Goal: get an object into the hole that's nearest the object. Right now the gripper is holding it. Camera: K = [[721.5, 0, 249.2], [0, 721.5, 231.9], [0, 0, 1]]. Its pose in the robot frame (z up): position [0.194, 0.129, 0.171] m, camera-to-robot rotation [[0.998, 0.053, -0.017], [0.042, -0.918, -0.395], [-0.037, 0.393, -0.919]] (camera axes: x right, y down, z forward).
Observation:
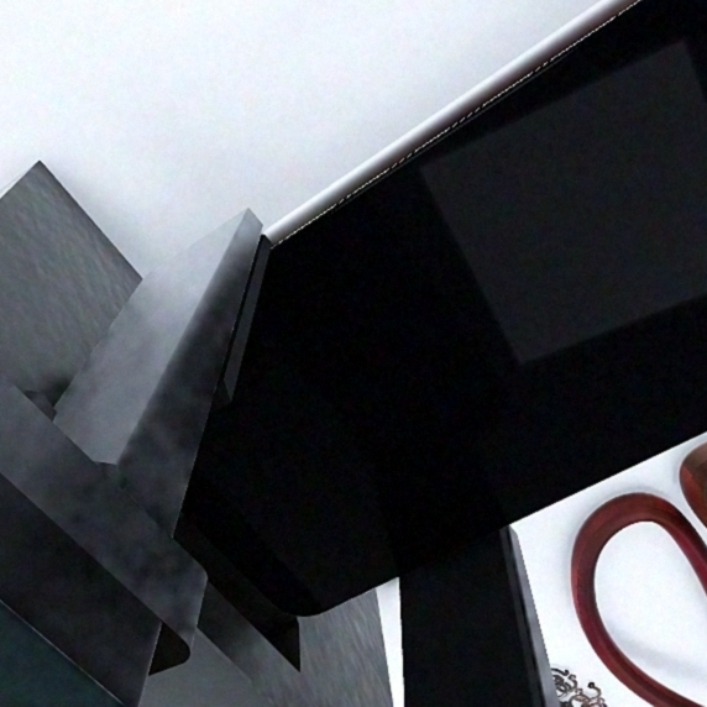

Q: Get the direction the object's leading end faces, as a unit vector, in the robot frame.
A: [-0.76, -0.65, -0.03]

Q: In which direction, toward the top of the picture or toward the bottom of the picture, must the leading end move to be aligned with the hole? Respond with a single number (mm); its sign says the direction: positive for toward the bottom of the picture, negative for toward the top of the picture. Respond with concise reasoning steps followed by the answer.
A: Leading end at (188, 496), hole at (194, 538)
Gap along the axis ≈ 1.7 mm
Pushed straight in, it lands at (181, 500)
Its miss has a component of 39.7 px toward the top of the picture
Scale that way ≈ 5.18 px/mm
Offset = 39.7 / 5.18 = 7.7 mm
=> 7.7

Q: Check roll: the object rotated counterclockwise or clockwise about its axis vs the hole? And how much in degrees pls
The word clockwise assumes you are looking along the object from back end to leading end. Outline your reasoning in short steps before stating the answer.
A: Across its leading end, its midline runs from (78, 384) to (286, 596)
Matched to the hole, that would run from (77, 387) to (286, 593)
So it's rolled about 1° clockwise
=> 1 degree clockwise

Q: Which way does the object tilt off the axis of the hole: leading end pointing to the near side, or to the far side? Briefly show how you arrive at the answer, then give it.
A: If it were straight, the object would be seen about 61° from end-on
It's seen about 58° from end-on
Its back end leans 61 - 58 = 3° to the near side, so its leading end points to the far side
=> Far side

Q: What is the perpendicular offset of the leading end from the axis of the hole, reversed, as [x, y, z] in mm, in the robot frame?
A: [3.3, -4.2, 5.7]

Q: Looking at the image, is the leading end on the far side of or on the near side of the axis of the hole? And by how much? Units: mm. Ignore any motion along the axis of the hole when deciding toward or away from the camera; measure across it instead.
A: 1.5 mm to the far side

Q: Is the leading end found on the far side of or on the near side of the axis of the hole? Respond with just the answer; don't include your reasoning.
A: Far side
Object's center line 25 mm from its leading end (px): (286, 441)
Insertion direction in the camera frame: [-0.81, 0.53, 0.26]
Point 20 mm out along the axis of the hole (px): (276, 495)
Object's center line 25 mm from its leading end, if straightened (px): (288, 441)
